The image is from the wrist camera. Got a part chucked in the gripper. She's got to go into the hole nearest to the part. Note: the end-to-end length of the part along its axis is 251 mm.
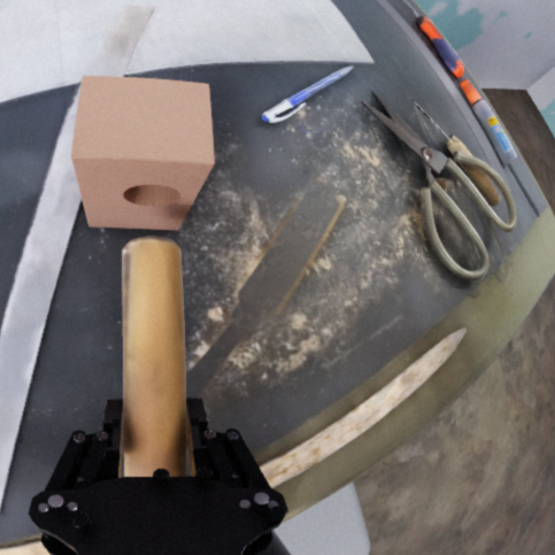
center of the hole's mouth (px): [152, 196]
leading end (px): [151, 244]
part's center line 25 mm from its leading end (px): [152, 288]
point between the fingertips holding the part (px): [154, 409]
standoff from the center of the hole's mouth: 28.7 mm
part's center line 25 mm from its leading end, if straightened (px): [150, 290]
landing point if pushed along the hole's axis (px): [152, 196]
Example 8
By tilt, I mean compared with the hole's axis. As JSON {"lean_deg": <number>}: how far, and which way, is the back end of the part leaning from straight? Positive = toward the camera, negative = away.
{"lean_deg": 7}
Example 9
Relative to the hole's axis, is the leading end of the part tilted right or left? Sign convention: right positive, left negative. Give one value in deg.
-1
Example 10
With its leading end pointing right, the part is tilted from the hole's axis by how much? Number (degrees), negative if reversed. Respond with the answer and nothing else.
-1
